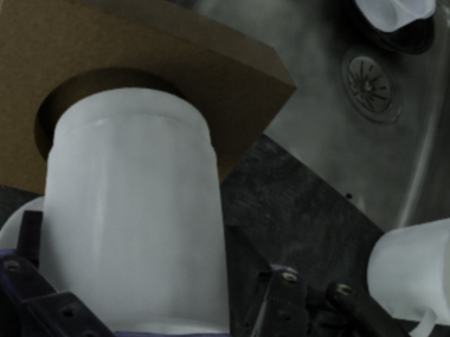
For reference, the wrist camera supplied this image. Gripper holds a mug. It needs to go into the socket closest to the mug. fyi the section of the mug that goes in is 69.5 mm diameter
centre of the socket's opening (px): [115, 135]
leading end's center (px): [131, 137]
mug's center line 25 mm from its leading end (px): [132, 188]
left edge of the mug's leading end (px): [56, 139]
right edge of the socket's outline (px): [195, 130]
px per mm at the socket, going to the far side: 1.6
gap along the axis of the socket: 10.2 mm
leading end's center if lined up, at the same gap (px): [116, 150]
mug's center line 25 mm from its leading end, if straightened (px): [135, 179]
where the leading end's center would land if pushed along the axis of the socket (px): [130, 122]

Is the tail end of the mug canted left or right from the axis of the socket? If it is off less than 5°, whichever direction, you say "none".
none

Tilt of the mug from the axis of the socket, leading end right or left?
right

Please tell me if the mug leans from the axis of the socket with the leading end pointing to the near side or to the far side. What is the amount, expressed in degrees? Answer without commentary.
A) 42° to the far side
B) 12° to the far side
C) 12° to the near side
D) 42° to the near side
C

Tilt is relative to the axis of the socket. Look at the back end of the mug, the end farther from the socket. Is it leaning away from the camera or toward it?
Away

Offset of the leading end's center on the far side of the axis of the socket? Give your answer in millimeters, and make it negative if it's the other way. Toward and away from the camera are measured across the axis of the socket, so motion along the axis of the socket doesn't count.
-7.4

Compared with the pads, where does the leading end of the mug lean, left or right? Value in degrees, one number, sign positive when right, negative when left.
1
